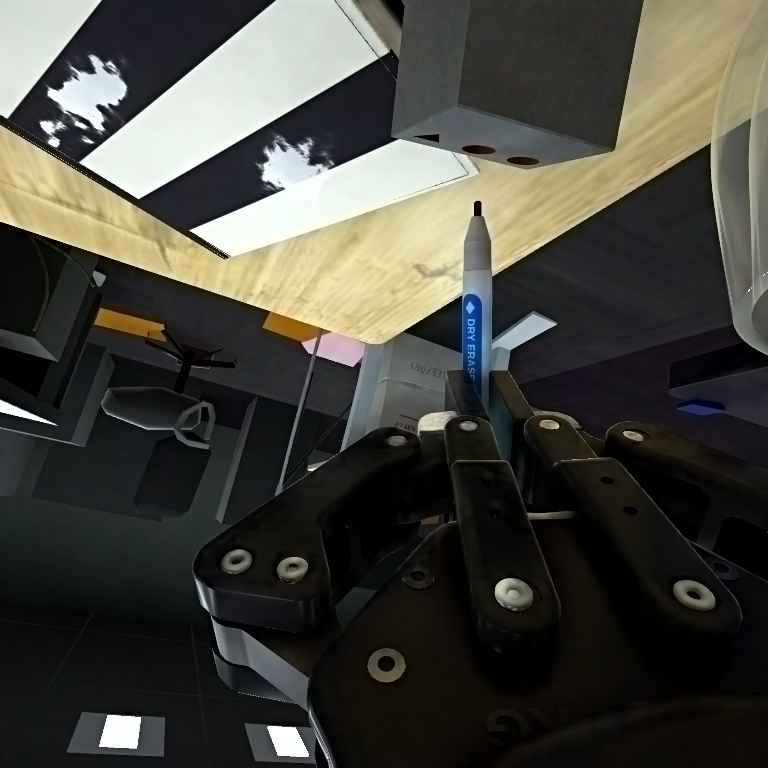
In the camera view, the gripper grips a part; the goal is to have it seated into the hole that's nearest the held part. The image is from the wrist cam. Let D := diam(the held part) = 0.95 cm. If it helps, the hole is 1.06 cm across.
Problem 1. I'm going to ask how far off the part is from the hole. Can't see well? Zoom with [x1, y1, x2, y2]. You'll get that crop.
[340, 100, 550, 310]
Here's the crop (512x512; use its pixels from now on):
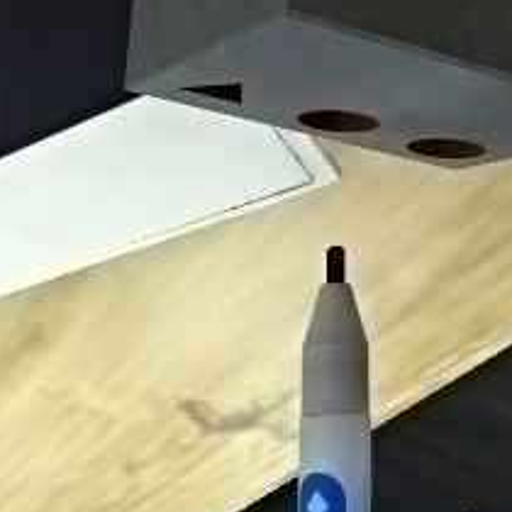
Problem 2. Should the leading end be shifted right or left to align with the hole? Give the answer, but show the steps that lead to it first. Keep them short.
Leading end at x=335, y=245, hole at x=338, y=121
Gap along the axis ≈ 15.6 mm
Pushed straight in, it lands at x=354, y=118
Its miss has a component of 15.1 px right
Scale that way ≈ 7.81 px/mm
Offset = 15.1 / 7.81 = 1.9 mm
=> left
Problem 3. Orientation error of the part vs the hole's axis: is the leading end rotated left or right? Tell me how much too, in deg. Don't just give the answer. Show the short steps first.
Leading end at x=335, y=245
30 mm back along its center line: x=335, y=478
If it were straight, that would be at x=303, y=477
The difference has a component of 31.8 px right
At about 7.49 px/mm, that's 31.8 / 7.49 = 4.2 mm
Its back end leans asin(4.2 / 30) = 8° that way, so its leading end points left
=> left, 8°
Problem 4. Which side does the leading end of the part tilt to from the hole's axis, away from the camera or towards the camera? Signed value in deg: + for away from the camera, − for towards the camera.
4
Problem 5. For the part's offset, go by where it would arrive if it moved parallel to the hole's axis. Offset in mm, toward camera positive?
2.4 mm
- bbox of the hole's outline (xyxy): [297, 110, 379, 132]
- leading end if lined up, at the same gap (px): x=320, y=247
